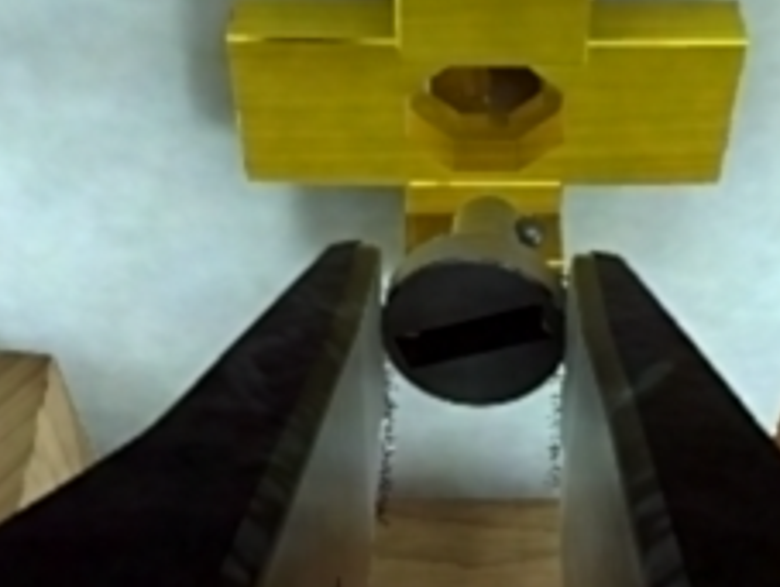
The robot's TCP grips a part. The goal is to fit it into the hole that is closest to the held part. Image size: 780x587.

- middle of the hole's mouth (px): [486, 119]
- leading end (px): [489, 216]
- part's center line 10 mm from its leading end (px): [481, 278]
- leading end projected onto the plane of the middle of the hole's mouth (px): [487, 118]
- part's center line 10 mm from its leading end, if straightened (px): [492, 307]
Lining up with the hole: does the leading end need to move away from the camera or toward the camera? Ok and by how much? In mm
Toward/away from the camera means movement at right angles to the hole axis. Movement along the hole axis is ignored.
0.1 mm away
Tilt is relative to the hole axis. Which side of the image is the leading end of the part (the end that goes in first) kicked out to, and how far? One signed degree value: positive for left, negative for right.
-5°
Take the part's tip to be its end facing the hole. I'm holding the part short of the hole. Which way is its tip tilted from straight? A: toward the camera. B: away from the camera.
B
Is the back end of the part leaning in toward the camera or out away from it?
toward
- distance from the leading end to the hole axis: 0.1 mm
